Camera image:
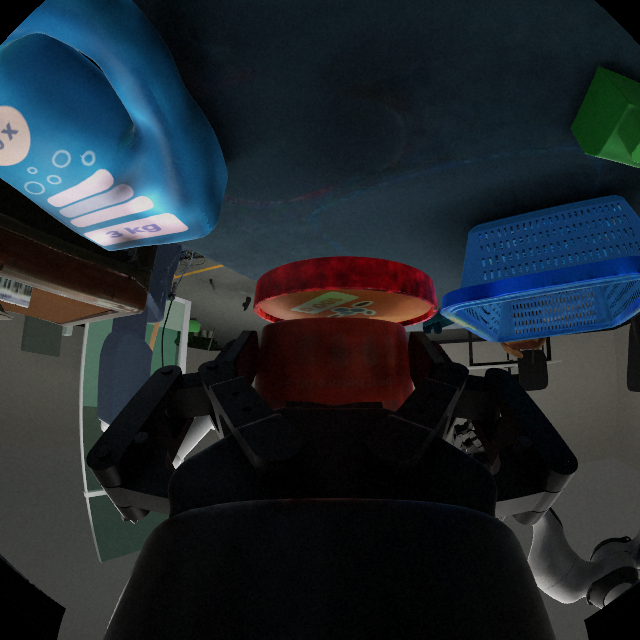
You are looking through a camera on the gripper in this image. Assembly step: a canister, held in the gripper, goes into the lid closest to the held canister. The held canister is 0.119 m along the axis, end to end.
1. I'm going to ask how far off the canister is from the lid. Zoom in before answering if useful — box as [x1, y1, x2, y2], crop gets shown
[160, 200, 500, 540]
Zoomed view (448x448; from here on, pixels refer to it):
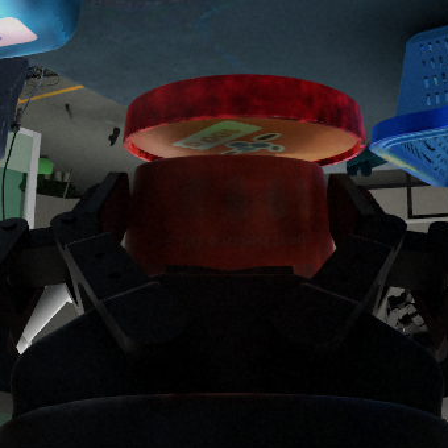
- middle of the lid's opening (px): (244, 153)
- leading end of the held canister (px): (229, 170)
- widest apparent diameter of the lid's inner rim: 229 px
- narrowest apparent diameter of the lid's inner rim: 55 px
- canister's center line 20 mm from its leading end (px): (229, 215)
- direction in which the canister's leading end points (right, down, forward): [0.01, -0.98, 0.17]
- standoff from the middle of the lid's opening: 0.0107 m
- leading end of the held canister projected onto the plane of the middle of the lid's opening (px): (229, 147)

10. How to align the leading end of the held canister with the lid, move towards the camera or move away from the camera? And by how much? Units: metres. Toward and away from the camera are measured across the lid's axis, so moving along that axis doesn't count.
Hard to tell from this view: somewhere between 0.0100 m away and 0.0220 m away. A closer look or another angle would help.

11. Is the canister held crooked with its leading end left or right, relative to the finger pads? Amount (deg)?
0 degrees

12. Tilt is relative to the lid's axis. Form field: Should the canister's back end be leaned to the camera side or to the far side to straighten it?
The back end should be leaned 2° to the camera side.

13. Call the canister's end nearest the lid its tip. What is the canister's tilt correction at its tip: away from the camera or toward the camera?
The tip needs 2° away from the camera.
